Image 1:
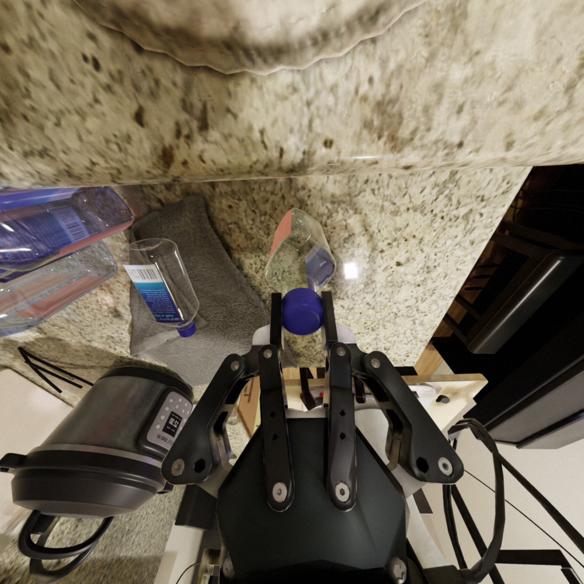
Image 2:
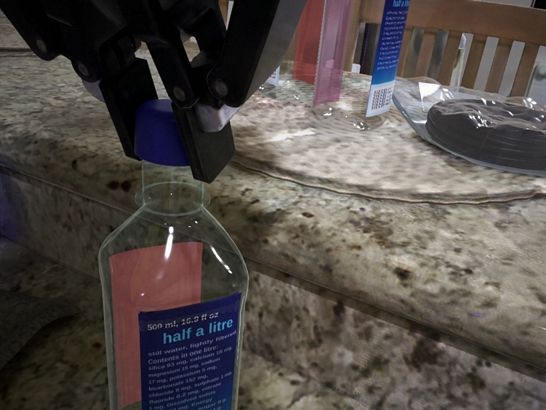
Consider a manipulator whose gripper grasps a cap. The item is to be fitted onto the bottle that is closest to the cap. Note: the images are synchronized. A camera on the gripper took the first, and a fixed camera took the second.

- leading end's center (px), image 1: [301, 304]
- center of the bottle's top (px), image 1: [301, 300]
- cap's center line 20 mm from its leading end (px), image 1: [302, 322]
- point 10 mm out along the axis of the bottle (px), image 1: [301, 308]
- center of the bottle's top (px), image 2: [173, 166]
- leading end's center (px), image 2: [173, 153]
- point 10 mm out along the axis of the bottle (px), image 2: [173, 143]
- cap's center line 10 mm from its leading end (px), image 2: [174, 130]
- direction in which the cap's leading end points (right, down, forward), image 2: [-0.12, 0.91, 0.39]
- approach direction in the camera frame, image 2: [-0.09, 0.90, 0.43]
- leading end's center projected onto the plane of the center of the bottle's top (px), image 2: [173, 166]
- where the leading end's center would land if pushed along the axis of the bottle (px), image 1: [301, 300]
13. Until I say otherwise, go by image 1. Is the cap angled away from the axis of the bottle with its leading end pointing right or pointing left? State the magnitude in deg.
left, 0.2°
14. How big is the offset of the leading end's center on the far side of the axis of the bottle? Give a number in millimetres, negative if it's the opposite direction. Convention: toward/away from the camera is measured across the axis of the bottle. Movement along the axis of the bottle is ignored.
-0.3
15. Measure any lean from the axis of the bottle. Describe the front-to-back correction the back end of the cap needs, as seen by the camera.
Leaning away from the camera
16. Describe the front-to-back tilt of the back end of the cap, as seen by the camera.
Leaning toward the camera
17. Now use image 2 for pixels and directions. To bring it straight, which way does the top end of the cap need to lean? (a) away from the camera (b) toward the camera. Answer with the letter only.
b
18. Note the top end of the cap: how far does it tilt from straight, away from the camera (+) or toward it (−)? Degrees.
2.6°
